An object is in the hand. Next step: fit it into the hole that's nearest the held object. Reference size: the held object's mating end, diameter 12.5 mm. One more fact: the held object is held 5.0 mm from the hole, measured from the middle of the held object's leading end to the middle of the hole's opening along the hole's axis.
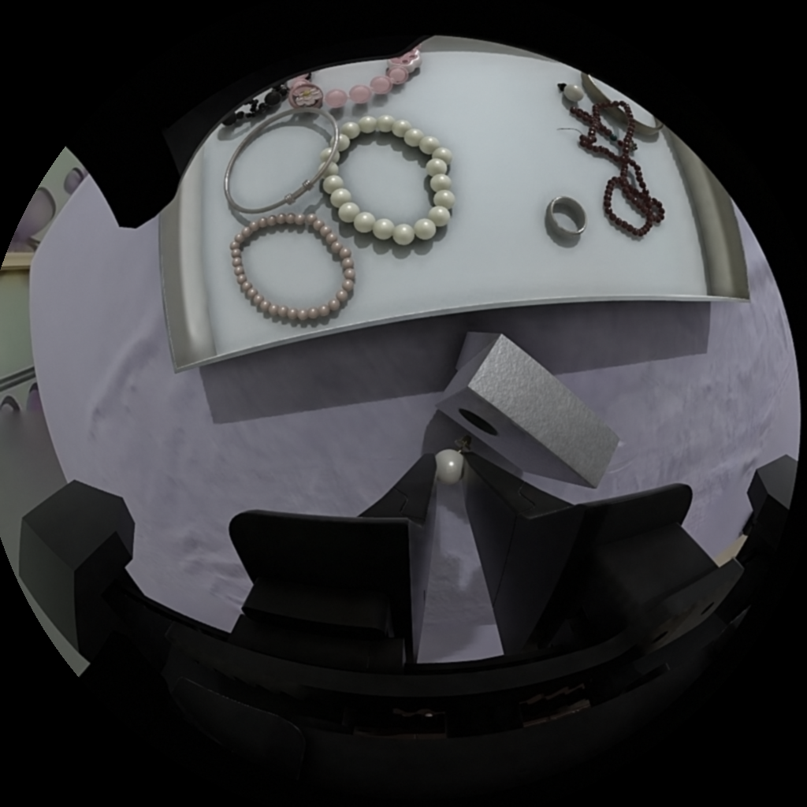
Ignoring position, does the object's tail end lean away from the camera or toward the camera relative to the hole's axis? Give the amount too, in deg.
6 degrees toward
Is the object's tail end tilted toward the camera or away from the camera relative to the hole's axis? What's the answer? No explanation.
toward
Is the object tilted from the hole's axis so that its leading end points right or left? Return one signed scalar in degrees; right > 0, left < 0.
0
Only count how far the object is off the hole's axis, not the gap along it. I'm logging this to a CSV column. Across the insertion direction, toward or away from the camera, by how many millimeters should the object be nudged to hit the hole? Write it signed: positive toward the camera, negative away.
6.3
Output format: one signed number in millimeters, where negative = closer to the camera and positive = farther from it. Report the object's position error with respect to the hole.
6.3
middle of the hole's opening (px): (478, 422)
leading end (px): (469, 436)
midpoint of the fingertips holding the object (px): (445, 465)
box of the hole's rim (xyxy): [458, 408, 497, 435]
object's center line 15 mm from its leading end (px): (447, 469)
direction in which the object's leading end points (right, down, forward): [0.58, -0.78, 0.22]
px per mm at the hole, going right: 2.7
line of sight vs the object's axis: 75 degrees
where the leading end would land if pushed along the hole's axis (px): (476, 425)
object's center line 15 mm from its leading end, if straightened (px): (447, 469)
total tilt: 6 degrees
